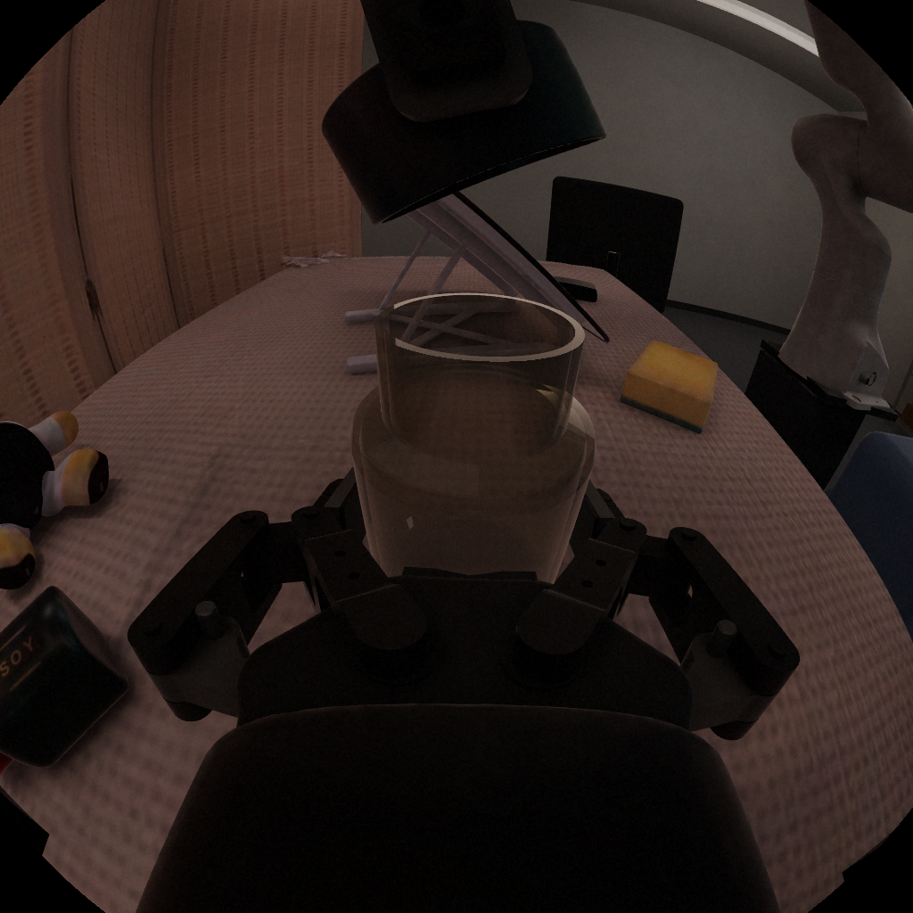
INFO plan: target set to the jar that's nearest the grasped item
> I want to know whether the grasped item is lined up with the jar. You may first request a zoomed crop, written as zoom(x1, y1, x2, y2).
zoom(330, 70, 680, 420)
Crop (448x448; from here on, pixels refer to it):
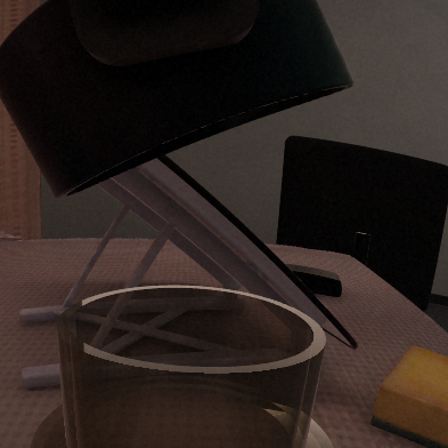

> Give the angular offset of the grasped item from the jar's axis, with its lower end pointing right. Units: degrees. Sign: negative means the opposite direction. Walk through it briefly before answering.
Lower end at (202, 135)
10 mm back along its center line: (180, 89)
If it were straight, that would be at (204, 85)
The difference has a component of 24.0 px left
At about 5.48 px/mm, that's 24.0 / 5.48 = 4.4 mm
Its rear end leans asin(4.4 / 10) = 26° that way, so its lower end points right
=> 26

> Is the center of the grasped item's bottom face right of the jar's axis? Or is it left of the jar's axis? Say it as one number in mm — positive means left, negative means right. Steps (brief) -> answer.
Lower end at (202, 135), jar at (192, 318)
Gap along the axis ≈ 37.7 mm
Pushed straight on, it lands at (193, 317)
Its miss has a component of 1.9 px right
Scale that way ≈ 4.84 px/mm
Offset = 1.9 / 4.84 = 0.4 mm
=> -0.4
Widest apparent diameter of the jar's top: 271 px
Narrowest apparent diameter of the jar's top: 87 px
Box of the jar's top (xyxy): [57, 285, 327, 373]
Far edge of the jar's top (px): (193, 285)
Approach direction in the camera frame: [-0.02, 0.79, 0.62]
